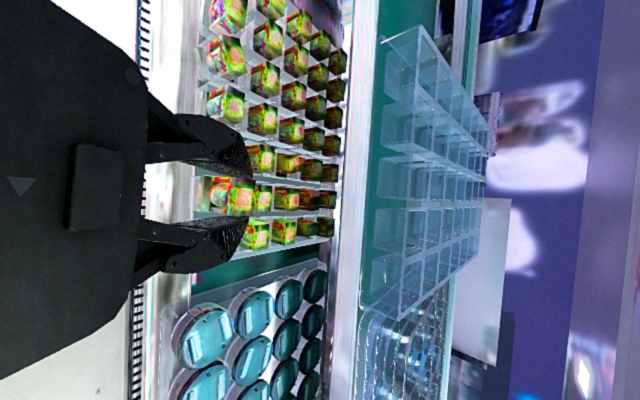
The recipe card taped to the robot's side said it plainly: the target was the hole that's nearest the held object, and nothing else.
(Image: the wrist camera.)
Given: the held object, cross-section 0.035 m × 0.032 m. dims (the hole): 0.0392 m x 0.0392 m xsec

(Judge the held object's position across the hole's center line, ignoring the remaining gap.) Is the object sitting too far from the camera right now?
No
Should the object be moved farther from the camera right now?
Yes
